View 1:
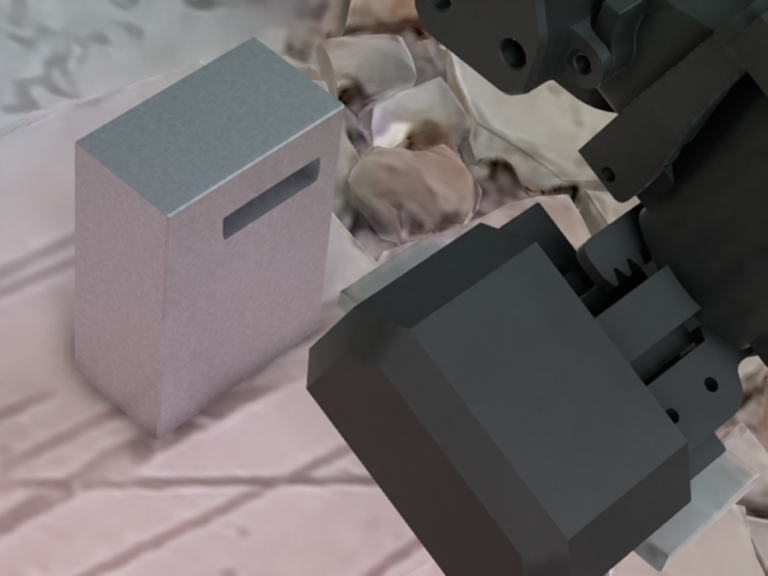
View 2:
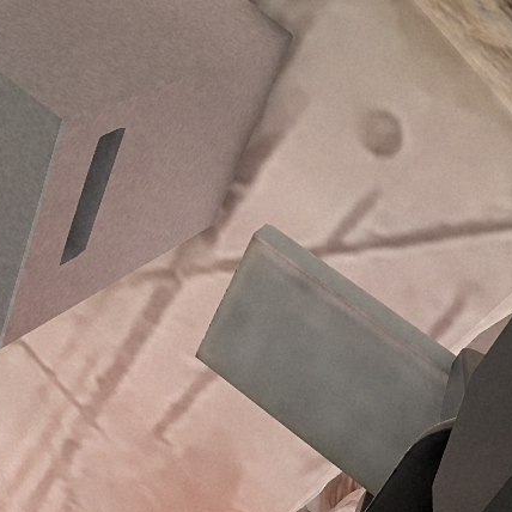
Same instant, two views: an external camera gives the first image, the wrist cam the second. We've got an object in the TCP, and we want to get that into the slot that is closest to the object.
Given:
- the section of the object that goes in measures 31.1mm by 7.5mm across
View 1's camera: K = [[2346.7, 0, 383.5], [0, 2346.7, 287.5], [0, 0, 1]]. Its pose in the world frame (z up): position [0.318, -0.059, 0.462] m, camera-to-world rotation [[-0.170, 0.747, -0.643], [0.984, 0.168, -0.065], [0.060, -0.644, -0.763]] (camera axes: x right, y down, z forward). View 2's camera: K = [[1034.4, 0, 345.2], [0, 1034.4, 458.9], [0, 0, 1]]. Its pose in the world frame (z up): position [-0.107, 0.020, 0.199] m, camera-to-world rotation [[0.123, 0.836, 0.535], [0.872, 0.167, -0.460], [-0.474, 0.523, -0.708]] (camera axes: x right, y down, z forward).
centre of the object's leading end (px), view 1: (383, 269)
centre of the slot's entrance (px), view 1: (271, 198)
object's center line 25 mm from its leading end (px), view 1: (463, 331)
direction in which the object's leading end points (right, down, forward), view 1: [-0.72, -0.56, 0.40]
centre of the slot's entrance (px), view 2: (91, 198)
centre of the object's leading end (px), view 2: (229, 290)
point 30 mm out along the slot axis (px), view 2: (211, 291)
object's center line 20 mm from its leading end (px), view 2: (313, 352)
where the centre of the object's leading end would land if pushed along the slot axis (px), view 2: (93, 186)
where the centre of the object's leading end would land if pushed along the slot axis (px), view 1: (281, 190)
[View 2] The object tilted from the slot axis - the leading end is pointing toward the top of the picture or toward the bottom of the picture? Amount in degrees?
down, 1°
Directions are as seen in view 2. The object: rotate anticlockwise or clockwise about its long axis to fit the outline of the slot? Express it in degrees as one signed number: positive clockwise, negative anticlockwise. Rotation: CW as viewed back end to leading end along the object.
-3
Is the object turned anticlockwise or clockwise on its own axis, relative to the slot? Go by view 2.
clockwise
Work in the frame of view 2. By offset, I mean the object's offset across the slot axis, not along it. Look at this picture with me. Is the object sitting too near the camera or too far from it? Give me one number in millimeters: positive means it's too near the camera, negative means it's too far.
+2 mm
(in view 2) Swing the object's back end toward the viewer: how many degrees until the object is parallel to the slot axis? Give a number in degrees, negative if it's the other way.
0
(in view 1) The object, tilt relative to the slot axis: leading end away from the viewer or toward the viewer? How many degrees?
toward, 1°
